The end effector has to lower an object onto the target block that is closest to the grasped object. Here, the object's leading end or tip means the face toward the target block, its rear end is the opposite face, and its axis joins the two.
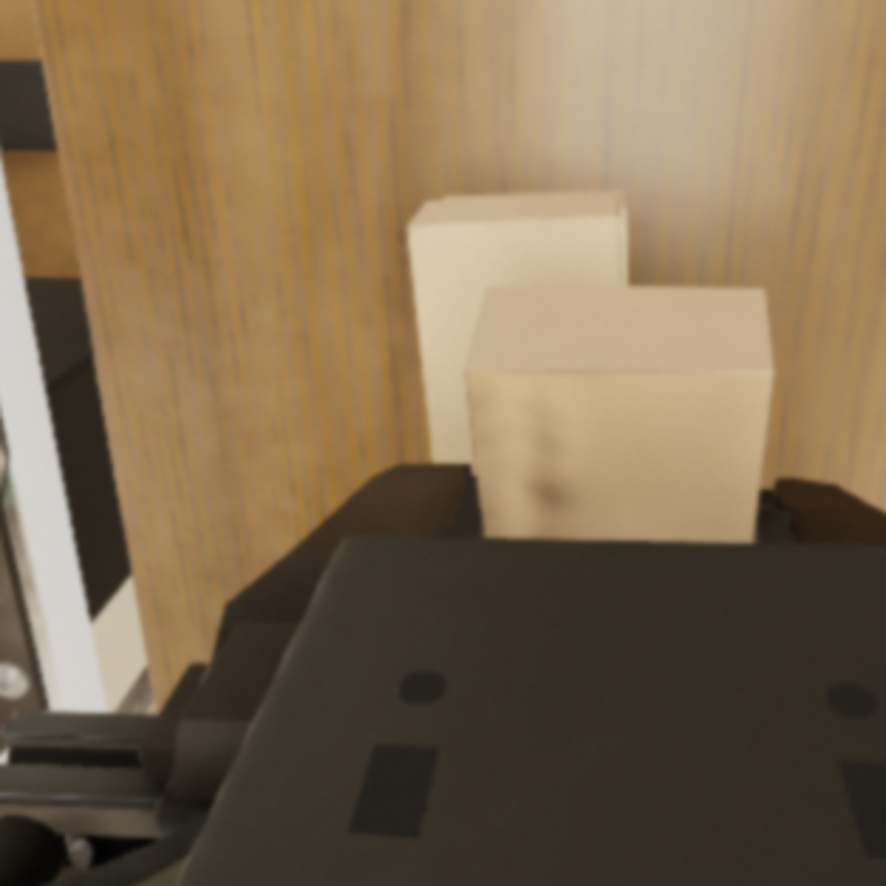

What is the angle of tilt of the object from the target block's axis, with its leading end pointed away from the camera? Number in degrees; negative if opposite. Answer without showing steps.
-15

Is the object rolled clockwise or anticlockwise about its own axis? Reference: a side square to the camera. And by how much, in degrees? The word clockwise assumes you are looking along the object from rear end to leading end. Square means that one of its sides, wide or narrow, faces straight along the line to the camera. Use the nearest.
0 degrees

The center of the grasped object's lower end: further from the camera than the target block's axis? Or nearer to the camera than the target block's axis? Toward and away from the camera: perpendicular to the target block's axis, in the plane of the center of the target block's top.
Nearer

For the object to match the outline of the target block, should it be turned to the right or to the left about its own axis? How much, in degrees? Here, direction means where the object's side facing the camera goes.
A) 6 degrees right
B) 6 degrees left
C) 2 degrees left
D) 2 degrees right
C
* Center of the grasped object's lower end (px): (617, 503)
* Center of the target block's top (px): (525, 421)
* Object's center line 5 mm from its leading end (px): (616, 533)
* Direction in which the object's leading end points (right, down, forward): [0.07, -0.63, 0.77]
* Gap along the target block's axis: 32 mm
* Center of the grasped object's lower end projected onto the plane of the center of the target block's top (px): (617, 401)
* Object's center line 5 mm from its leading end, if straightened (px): (617, 524)
